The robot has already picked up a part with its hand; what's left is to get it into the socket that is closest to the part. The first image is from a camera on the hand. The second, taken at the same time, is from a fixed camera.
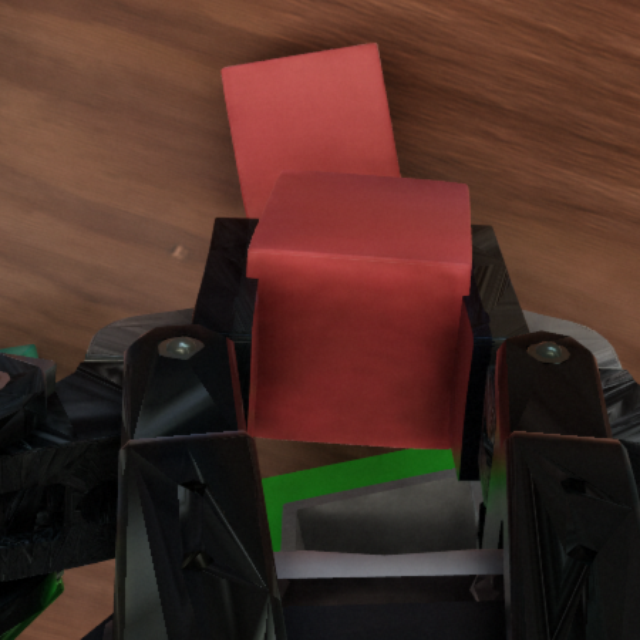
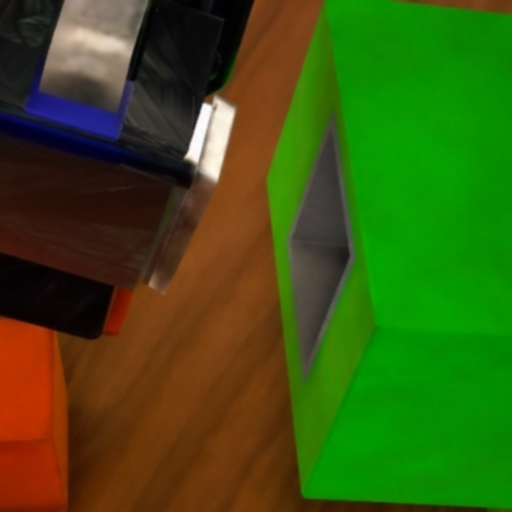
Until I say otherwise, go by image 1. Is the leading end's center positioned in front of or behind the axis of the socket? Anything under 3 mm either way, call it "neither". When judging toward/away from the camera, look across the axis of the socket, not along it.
neither

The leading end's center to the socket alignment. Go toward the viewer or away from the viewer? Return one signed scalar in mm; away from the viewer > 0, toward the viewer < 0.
+1.6

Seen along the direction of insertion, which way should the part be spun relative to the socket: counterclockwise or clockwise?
It should be spun counterclockwise.

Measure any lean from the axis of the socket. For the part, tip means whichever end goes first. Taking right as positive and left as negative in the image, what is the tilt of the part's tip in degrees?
-13°

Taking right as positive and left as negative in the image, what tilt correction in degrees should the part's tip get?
13°

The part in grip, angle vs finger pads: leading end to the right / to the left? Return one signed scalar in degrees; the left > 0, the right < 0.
0
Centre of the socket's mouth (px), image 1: (388, 550)
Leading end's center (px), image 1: (355, 387)
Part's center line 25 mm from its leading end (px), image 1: (366, 233)
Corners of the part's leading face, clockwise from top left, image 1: (273, 331), (452, 344), (453, 453), (239, 439)
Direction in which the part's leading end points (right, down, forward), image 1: [-0.09, 0.95, 0.31]
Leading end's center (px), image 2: (149, 228)
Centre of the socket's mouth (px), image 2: (318, 248)
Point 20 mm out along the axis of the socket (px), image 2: (208, 239)
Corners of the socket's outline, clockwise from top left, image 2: (331, 126), (350, 256), (305, 367), (290, 241)
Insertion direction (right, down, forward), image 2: [0.97, 0.07, 0.21]
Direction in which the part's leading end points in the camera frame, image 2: [0.96, 0.27, 0.09]
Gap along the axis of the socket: 30.8 mm
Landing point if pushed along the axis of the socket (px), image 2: (320, 242)
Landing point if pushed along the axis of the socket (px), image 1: (388, 557)

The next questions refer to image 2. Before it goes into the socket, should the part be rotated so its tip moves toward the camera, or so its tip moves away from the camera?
It should be rotated so its tip moves away from the camera.
